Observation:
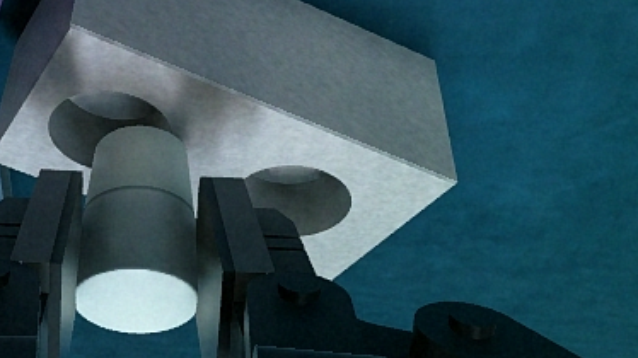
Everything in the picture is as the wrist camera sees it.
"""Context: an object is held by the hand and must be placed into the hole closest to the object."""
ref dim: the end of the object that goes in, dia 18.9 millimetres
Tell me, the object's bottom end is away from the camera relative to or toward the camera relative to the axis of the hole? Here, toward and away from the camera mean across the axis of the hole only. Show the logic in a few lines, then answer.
Leading end at [141, 154], hole at [110, 133]
Gap along the axis ≈ 2.8 mm
Pushed straight in, it lands at [142, 142]
Its miss has a component of 4.9 px away from the camera
Scale that way ≈ 3.52 px/mm
Offset = 4.9 / 3.52 = 1.4 mm
=> away
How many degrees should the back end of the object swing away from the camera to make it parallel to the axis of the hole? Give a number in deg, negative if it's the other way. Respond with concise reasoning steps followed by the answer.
If it were straight, the object would be seen about 51° from end-on
It's seen about 52° from end-on
Its back end leans 52 - 51 = 1° away from the camera, so its leading end points toward the camera
=> -1
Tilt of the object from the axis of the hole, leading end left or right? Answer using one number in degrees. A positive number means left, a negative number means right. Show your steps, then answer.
Leading end at [141, 154]
30 mm back along its center line: [135, 303]
If it were straight, that would be at [125, 301]
The difference has a component of 11.0 px right
At about 6.31 px/mm, that's 11.0 / 6.31 = 1.7 mm
Its back end leans asin(1.7 / 30) = 3° that way, so its leading end points left
=> +3
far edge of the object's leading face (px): [137, 181]
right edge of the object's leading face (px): [187, 157]
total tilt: 3°
